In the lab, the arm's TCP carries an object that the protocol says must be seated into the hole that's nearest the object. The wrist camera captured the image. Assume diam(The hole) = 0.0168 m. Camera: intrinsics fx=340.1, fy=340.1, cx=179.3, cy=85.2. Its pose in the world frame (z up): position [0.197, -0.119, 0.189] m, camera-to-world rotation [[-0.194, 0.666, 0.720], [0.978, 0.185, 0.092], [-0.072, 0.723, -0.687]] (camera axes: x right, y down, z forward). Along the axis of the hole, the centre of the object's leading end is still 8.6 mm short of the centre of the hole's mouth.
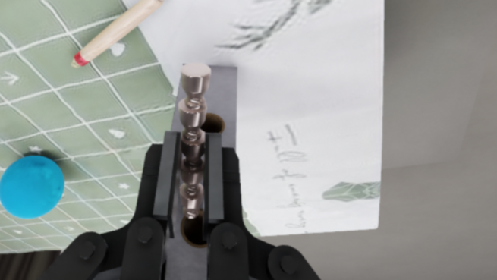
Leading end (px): (191,212)
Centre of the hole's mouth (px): (199,227)
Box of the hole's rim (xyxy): [183, 211, 216, 245]
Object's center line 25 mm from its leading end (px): (192,175)
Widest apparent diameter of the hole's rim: 34 px
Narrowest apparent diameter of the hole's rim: 33 px
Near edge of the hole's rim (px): (200,245)
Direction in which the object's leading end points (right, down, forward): [0.00, 0.87, 0.50]
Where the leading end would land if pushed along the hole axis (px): (191,219)
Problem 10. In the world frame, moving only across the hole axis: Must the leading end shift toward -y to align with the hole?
No
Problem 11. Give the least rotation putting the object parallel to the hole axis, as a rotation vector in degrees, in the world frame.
[-4, 16, 1]
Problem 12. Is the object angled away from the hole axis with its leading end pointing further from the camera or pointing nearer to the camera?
Nearer
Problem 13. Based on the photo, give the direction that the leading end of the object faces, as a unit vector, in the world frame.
[0.94, 0.21, 0.28]
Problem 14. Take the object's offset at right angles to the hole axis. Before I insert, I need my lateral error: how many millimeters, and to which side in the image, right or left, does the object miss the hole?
4.2 mm, left
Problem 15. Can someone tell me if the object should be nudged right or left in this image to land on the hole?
It should be nudged right.
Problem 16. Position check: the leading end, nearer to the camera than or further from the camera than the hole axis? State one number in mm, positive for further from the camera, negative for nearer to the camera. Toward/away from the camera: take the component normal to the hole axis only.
4.1
